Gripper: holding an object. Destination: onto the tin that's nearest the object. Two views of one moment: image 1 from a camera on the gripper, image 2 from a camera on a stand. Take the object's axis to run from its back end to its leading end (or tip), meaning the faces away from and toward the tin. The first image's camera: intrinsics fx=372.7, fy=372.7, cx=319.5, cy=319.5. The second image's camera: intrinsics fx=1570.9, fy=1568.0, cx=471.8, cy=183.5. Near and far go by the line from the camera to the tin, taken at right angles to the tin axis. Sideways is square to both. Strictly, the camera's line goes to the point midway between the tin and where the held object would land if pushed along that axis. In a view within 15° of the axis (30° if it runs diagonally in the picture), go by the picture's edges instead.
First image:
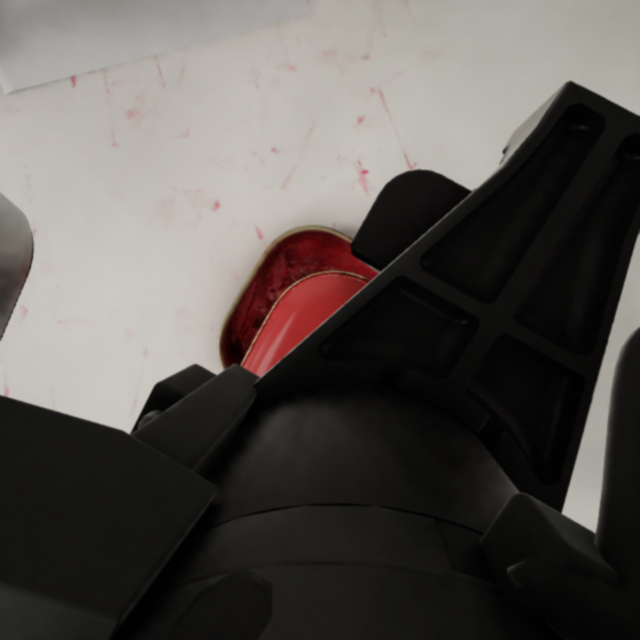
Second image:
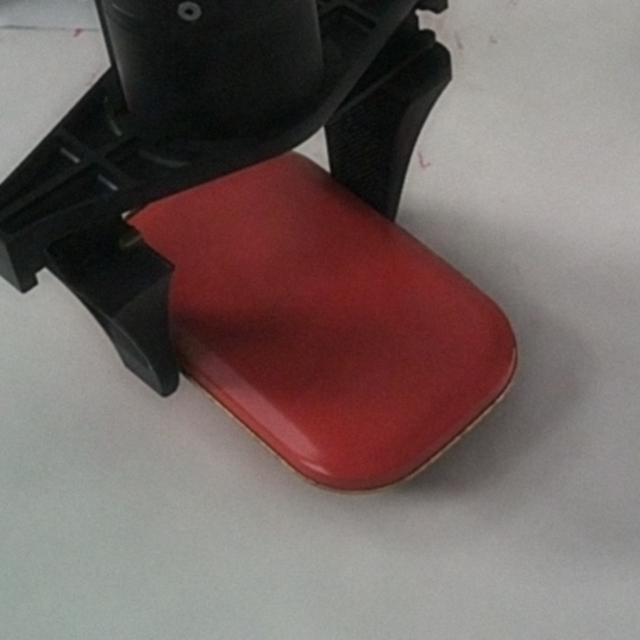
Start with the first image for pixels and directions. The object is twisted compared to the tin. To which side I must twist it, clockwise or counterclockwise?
Clockwise
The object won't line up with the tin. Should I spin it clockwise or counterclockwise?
Spin it 2° clockwise.
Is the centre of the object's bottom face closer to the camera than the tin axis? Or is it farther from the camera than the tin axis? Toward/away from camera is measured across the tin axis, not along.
Farther
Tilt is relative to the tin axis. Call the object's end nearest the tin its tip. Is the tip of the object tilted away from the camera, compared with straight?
No
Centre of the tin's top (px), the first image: x=374, y=367
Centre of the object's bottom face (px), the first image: x=400, y=419
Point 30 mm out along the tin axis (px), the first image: x=383, y=386
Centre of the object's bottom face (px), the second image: x=306, y=312
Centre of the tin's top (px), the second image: x=298, y=277
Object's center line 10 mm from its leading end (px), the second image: x=305, y=293
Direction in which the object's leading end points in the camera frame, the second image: [-0.02, 0.66, 0.75]
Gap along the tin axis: 7.1 mm
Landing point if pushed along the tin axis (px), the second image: x=308, y=327
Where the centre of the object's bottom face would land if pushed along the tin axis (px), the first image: x=397, y=413
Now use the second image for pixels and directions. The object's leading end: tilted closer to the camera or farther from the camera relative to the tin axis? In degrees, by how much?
5° farther
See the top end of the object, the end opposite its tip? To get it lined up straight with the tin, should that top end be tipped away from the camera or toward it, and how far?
Away from the camera, 5 degrees.
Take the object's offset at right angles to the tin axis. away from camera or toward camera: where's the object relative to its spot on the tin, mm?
toward camera, 22.3 mm
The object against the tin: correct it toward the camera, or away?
away
